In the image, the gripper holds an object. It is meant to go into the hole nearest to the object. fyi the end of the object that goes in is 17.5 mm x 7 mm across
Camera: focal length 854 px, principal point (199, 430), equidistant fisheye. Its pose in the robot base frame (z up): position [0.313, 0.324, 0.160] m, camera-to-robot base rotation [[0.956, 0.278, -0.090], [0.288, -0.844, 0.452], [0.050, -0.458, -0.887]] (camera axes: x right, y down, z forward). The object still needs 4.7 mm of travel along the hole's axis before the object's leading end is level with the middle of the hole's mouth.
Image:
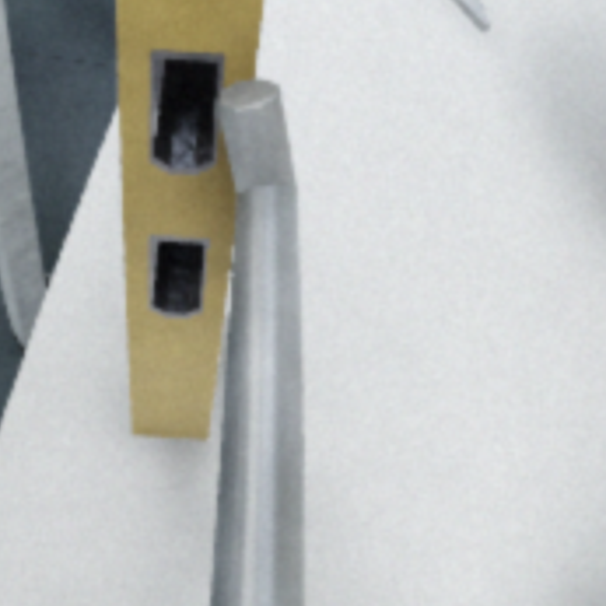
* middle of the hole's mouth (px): (184, 116)
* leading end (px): (261, 141)
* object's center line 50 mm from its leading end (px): (251, 480)
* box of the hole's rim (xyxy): [153, 58, 220, 168]
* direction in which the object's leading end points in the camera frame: [0.07, -0.77, 0.64]
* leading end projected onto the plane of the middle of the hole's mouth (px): (261, 115)
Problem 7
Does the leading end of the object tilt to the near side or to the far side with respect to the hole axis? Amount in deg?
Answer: far side, 12 degrees
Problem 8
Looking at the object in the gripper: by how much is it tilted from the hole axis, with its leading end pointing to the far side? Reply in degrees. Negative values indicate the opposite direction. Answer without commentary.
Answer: 12
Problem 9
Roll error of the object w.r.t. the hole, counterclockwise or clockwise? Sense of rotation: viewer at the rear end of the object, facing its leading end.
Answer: counterclockwise
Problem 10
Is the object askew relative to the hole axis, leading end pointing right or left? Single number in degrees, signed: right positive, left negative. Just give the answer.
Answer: 1
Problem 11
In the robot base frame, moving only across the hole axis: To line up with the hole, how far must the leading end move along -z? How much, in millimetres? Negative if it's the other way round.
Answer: 1.1
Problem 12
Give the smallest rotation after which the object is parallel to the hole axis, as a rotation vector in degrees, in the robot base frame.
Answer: [12, 3, 2]
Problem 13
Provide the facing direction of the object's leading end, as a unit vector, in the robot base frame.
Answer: [-0.21, 0.96, -0.21]
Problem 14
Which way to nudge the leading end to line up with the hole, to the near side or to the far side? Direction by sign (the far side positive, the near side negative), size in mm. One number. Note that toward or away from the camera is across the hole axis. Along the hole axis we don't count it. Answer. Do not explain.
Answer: 0.8
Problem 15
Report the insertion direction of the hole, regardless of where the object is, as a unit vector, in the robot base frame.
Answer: [-0.24, 0.97, 0.00]
